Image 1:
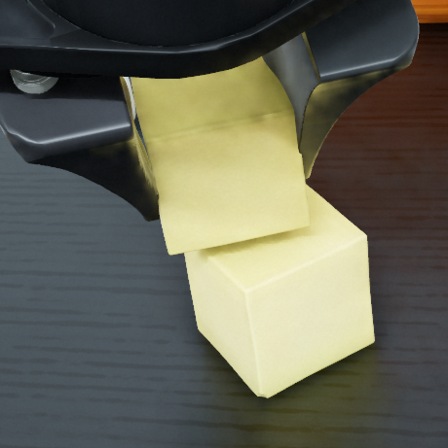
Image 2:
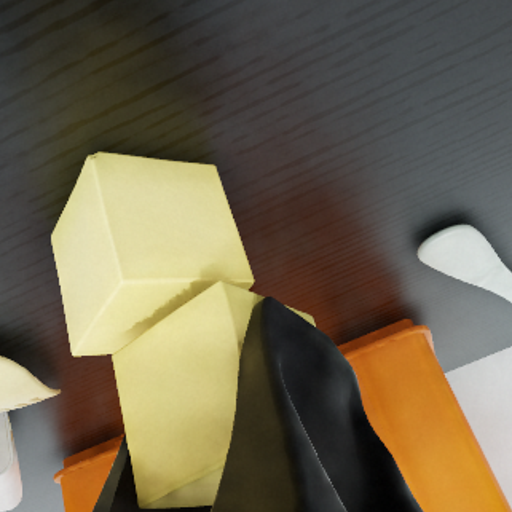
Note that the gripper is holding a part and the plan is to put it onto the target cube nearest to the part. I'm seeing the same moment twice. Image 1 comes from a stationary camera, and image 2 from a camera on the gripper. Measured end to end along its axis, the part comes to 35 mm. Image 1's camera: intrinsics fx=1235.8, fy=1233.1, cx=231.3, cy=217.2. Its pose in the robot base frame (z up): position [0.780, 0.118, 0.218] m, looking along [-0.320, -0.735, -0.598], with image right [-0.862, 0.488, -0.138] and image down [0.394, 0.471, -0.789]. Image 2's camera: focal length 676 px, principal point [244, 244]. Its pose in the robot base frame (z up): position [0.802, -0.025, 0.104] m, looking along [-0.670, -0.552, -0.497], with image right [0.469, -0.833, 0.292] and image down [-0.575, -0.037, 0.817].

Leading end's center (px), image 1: [228, 198]
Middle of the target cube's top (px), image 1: [270, 227]
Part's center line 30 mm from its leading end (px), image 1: [212, 99]
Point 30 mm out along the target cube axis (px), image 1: [254, 125]
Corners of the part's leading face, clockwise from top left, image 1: [151, 170], [283, 143], [311, 227], [168, 257]
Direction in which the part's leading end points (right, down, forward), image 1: [0.12, 0.74, 0.66]
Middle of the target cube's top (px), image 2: [163, 321]
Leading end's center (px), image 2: [214, 333]
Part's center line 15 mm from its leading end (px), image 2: [229, 393]
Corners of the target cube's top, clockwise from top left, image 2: [120, 281], [258, 282], [196, 352], [70, 359]
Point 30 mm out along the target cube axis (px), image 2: [196, 445]
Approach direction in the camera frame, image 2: [-0.29, -0.82, 0.50]
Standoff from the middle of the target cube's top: 7 mm
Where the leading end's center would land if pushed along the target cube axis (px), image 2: [206, 308]
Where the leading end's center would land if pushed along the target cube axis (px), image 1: [232, 219]
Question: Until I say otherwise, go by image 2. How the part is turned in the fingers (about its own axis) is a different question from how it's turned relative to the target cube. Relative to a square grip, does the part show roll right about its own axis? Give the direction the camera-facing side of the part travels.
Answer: Yes
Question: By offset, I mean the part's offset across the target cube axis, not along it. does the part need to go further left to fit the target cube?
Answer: yes
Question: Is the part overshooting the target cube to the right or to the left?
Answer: right
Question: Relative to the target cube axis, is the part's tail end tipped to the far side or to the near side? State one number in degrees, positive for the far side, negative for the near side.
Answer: -3.6
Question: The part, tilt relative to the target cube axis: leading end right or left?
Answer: Right
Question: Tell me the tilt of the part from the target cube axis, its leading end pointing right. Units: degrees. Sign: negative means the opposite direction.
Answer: 2.9
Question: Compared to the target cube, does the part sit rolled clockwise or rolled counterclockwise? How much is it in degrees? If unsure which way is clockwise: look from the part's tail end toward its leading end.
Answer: Clockwise, 20.3°
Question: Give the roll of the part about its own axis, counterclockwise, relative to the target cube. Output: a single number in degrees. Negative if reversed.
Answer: -20.3
